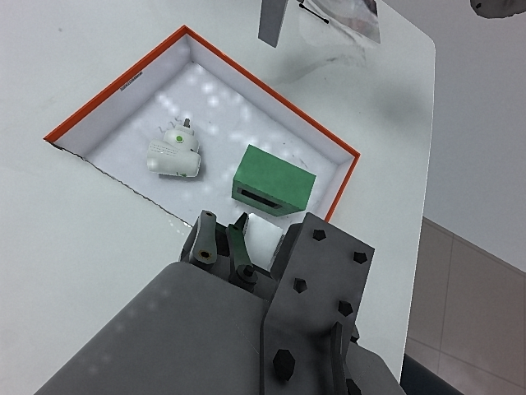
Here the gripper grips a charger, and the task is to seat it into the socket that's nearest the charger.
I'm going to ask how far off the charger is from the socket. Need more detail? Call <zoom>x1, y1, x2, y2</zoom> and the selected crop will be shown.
<zoom>210, 170, 320, 280</zoom>
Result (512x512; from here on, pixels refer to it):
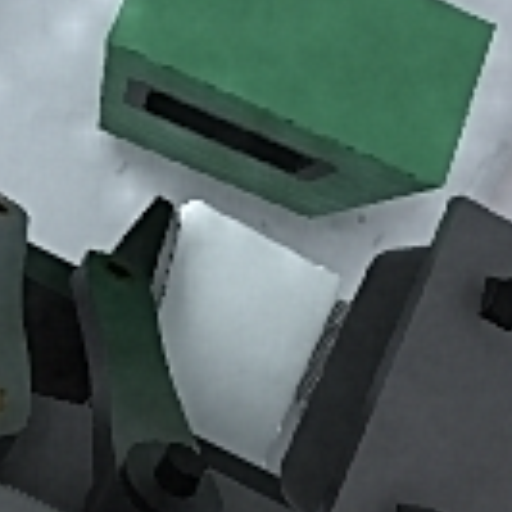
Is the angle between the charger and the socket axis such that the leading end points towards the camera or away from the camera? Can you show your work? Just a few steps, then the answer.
If it were straight, the charger would be seen about 83° from end-on
It's seen about 81° from end-on
Its tail end leans 83 - 81 = 2° towards the camera, so its leading end points away from the camera
Answer: Away
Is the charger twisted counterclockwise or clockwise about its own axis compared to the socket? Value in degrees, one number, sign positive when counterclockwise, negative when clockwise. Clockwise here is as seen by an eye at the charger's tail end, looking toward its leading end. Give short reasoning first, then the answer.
Across its leading end, its midline runs from (187, 201) to (332, 280)
Matched to the socket, that would run from (186, 201) to (333, 280)
So it's rolled about 1° clockwise
Answer: -1
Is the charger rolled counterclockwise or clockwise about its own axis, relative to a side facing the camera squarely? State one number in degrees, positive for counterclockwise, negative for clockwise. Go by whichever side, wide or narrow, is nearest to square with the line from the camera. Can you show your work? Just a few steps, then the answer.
Across its leading end, its midline runs from (187, 201) to (332, 280)
Square to the camera, that would run from (185, 204) to (337, 279)
So it's rolled about 12° clockwise
Answer: -12
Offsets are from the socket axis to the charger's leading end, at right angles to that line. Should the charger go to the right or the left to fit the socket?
It should go to the left.
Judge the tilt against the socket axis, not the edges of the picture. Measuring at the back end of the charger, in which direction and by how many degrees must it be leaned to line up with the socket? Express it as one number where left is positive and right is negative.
-5°
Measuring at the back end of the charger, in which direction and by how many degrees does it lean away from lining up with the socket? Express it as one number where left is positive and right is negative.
+5°
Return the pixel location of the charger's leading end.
(260, 241)
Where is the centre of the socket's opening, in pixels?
(226, 134)
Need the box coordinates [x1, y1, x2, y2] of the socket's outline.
[141, 87, 319, 174]
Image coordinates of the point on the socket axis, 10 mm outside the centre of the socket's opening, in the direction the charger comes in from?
(210, 172)
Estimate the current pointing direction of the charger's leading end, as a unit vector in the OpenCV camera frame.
[0.44, -0.85, 0.29]
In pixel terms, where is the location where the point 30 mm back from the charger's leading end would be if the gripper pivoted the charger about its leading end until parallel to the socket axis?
(215, 361)
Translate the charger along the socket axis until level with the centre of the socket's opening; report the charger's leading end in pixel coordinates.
(288, 167)
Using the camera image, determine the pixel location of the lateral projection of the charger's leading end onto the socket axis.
(195, 210)
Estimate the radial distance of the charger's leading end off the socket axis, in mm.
19.5 mm
